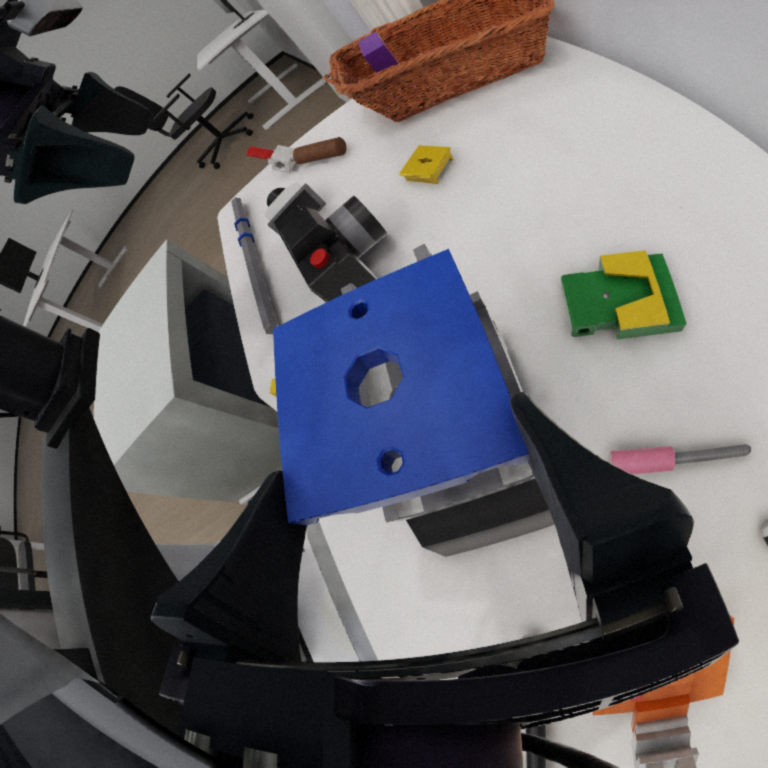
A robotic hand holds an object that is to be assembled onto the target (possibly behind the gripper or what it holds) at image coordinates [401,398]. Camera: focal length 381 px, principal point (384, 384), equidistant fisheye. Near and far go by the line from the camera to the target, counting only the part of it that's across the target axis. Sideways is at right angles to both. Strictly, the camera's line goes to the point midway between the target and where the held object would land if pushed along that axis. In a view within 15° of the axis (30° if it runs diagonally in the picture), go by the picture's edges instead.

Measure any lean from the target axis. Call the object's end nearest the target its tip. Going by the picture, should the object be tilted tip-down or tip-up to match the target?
tip-up
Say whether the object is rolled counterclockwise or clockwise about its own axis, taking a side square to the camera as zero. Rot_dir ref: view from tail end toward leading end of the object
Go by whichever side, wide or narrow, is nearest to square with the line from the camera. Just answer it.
clockwise
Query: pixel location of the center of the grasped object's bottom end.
(385, 388)
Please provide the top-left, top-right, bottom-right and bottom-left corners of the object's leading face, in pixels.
(287, 340), (455, 266), (531, 460), (306, 525)
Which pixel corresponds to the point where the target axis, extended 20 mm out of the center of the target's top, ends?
(379, 385)
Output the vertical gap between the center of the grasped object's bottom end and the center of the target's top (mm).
14.4
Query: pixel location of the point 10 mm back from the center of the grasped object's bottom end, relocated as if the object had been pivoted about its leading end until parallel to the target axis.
(373, 381)
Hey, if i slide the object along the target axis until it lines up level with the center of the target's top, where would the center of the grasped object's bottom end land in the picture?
(400, 397)
